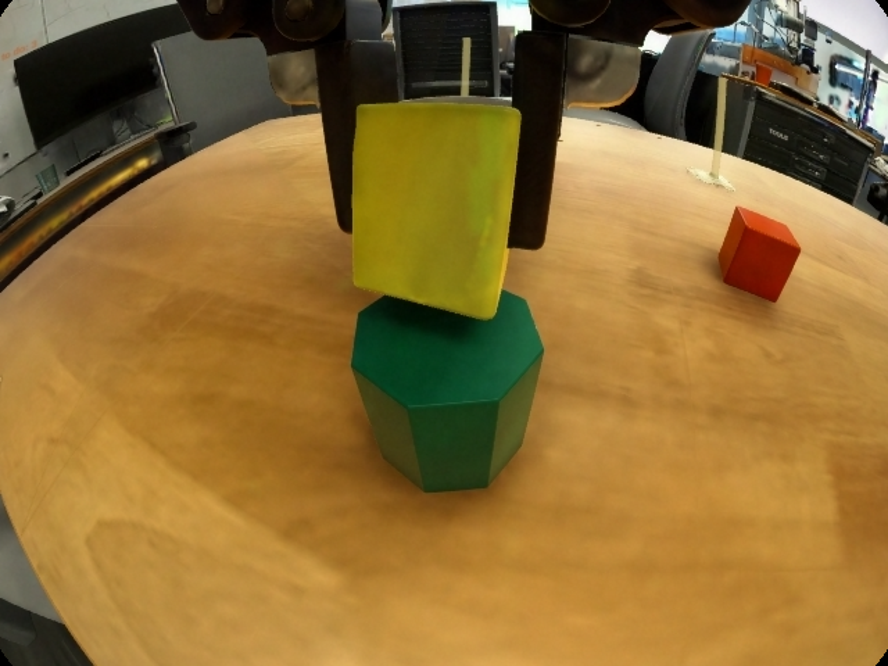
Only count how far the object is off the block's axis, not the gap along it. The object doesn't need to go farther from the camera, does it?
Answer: No, it doesn't.
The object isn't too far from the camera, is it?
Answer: Yes, it is.
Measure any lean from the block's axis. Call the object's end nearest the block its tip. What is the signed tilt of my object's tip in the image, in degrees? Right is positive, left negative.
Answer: -7°
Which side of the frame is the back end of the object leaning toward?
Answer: Right
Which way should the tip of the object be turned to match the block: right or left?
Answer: Right
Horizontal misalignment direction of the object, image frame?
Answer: left
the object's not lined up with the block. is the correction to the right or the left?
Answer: to the right
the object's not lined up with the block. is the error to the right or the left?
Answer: to the left
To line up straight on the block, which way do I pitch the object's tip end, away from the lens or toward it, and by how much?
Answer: Away from the lens, 13°
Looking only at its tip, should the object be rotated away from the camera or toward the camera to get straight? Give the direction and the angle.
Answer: Away from the camera, 13°
